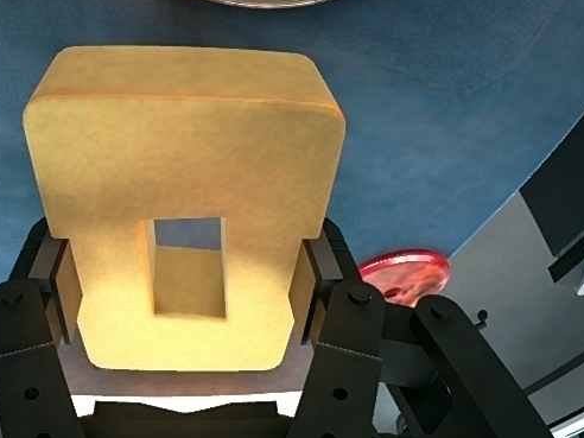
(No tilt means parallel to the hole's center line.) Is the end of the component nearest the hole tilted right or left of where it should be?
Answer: left

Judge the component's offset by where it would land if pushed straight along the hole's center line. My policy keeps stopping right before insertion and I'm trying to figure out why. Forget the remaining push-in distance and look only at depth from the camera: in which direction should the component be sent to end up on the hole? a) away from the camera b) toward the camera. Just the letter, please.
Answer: a

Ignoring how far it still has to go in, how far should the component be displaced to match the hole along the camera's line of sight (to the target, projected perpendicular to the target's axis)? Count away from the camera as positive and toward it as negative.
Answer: +5 mm

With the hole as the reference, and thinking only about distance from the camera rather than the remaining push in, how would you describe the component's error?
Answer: Closer to the camera than the target

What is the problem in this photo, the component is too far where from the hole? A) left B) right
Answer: A

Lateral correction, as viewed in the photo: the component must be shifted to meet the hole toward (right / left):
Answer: Right

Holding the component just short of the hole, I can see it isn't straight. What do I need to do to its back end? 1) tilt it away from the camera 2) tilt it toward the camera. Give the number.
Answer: 2

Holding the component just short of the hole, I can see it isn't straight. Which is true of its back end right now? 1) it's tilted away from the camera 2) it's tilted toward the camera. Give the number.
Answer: 1

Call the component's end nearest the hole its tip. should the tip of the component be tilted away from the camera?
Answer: yes
